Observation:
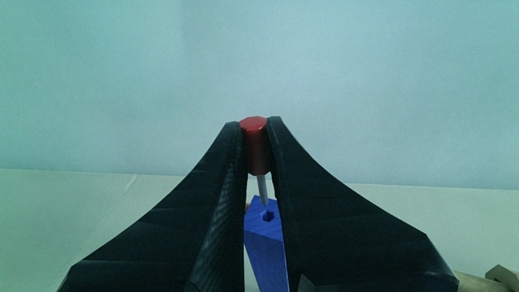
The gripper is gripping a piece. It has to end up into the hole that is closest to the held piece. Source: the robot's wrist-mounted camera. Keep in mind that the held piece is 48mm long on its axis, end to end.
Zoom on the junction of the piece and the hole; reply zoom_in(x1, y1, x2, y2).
zoom_in(210, 140, 310, 240)
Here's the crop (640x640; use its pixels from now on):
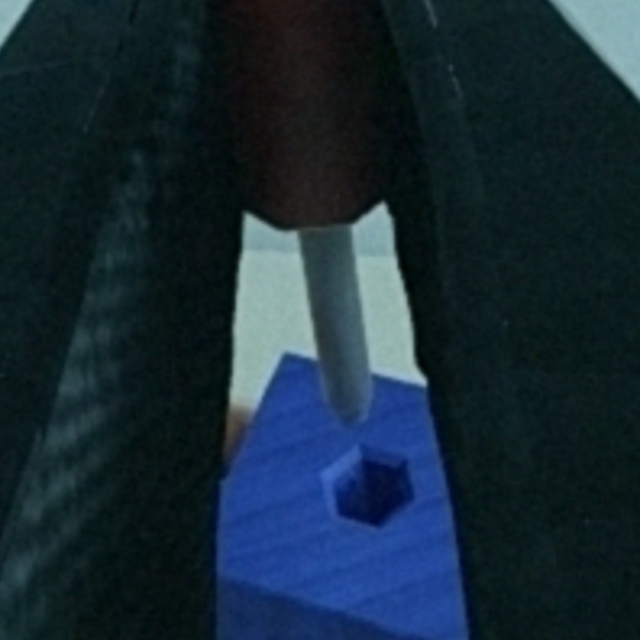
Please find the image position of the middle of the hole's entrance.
(368, 486)
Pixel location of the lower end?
(352, 417)
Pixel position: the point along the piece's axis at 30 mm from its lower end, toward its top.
(307, 114)
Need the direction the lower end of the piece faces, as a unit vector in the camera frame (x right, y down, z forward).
[0.12, 0.86, 0.50]
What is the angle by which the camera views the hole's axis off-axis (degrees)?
33°
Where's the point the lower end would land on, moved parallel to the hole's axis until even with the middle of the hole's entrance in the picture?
(357, 451)
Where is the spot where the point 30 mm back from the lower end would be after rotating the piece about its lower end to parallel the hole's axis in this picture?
(309, 158)
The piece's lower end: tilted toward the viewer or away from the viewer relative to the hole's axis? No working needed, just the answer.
Toward
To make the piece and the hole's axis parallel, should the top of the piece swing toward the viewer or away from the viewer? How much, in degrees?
Toward, 9°
